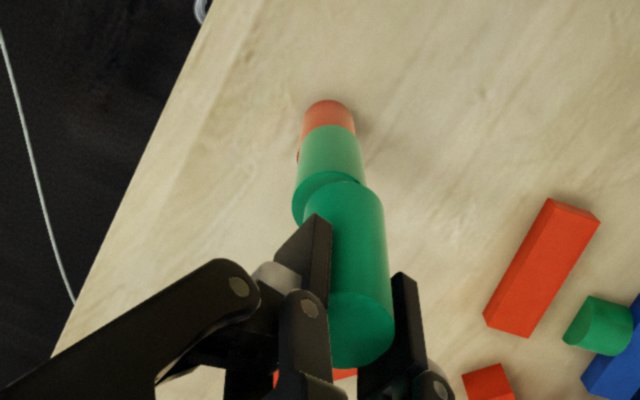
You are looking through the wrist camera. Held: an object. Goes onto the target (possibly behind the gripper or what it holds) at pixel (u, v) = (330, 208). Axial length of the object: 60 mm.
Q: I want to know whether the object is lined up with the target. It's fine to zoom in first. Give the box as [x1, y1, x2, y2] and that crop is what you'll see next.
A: [190, 120, 450, 380]
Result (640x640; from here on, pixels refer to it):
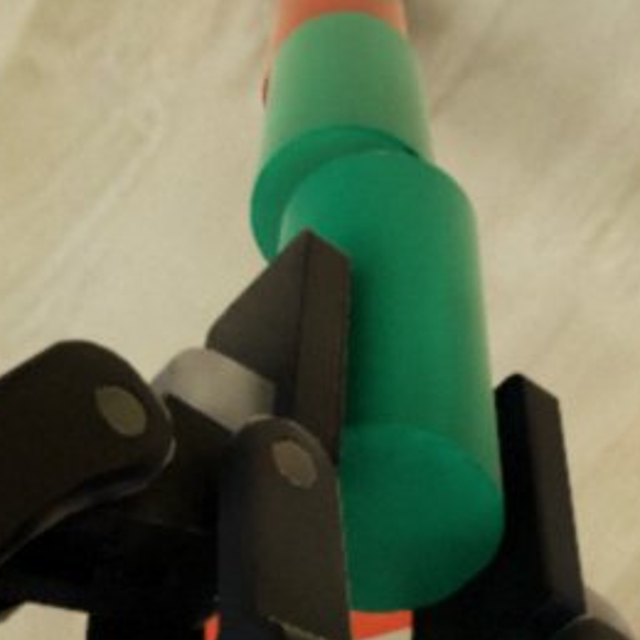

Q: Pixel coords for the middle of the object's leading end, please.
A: (379, 234)

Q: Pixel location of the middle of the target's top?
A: (346, 217)

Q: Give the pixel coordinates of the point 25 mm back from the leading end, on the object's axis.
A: (377, 337)

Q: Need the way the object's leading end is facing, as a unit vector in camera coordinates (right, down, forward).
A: [0.05, -0.53, 0.85]

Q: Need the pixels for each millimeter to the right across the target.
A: 6.6

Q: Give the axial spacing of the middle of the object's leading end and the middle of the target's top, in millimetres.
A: 4 mm

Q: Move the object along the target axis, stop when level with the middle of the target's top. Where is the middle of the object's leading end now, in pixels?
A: (379, 223)

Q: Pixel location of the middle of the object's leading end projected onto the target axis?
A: (346, 228)

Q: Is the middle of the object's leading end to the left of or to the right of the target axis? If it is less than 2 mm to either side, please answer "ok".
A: right

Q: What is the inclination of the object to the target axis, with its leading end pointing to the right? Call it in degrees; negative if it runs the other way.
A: 2

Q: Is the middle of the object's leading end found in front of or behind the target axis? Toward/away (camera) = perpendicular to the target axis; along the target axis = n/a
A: behind

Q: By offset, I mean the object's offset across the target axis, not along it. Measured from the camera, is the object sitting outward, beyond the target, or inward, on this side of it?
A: Outward

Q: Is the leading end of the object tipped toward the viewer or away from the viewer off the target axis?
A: toward

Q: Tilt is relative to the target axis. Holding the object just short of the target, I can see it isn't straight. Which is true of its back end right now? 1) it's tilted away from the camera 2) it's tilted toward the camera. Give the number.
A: 1
